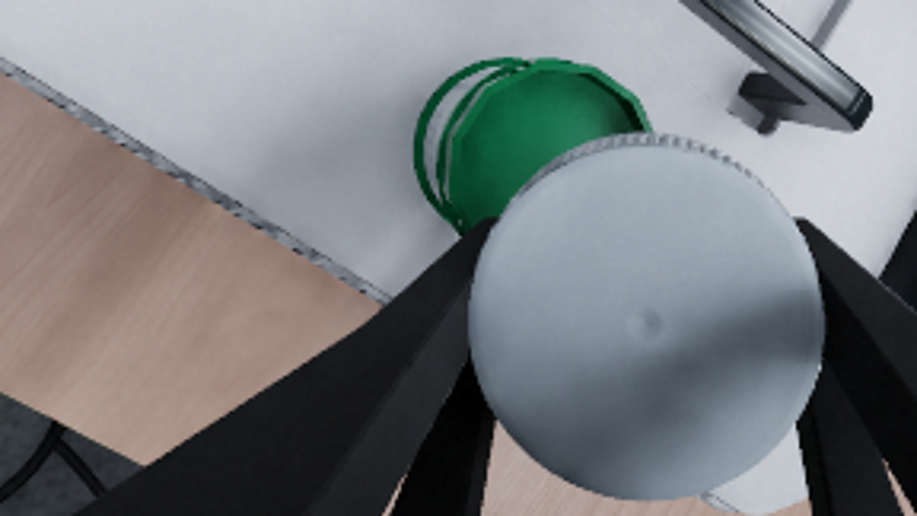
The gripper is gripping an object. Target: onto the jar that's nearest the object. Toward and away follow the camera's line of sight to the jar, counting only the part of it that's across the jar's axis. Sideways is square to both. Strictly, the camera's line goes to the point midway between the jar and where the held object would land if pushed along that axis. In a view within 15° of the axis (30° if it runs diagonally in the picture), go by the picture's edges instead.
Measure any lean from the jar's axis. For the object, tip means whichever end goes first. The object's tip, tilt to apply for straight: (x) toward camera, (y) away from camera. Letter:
x
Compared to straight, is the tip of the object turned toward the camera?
No
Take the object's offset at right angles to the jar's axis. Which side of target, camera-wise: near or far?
Far.
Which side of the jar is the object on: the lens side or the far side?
the far side
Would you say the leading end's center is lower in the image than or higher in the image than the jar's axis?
lower
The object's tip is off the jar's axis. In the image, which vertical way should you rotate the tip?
Down
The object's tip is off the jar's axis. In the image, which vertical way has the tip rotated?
Up
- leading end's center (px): [645, 297]
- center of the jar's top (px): [559, 170]
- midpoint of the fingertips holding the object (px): [644, 251]
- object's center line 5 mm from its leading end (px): [645, 311]
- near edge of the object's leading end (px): [509, 203]
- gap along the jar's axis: 29.7 mm
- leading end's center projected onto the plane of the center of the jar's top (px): [581, 249]
